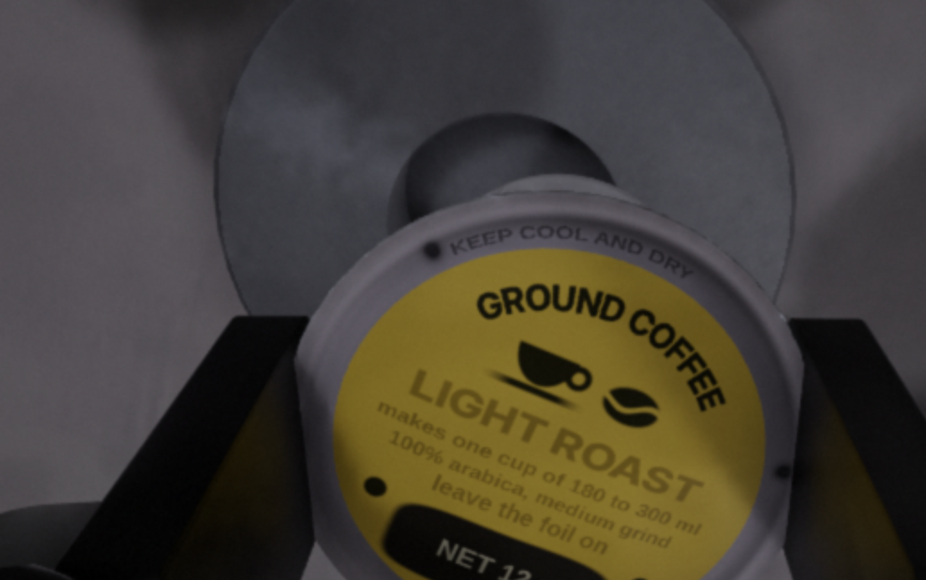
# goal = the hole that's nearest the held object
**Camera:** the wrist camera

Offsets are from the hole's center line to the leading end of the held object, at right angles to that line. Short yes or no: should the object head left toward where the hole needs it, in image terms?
Yes
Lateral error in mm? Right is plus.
9.0 mm
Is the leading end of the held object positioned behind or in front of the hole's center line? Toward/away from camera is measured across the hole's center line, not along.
in front
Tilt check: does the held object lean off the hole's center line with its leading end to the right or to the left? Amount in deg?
1° right
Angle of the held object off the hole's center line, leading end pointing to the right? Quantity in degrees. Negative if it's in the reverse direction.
+1
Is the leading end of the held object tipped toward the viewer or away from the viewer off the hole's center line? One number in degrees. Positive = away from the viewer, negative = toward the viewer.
+5
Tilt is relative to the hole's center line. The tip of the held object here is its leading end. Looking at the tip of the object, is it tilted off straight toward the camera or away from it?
Away
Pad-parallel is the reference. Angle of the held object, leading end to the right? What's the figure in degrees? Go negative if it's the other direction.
+1
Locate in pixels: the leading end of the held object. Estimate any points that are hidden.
(558, 303)
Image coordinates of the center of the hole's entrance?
(506, 233)
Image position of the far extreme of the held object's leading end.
(545, 421)
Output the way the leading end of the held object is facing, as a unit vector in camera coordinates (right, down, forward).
[0.01, -0.39, 0.92]
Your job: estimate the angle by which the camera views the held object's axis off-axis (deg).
19
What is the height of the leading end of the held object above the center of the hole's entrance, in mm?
29.8
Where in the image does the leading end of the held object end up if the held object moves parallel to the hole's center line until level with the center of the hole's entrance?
(559, 232)
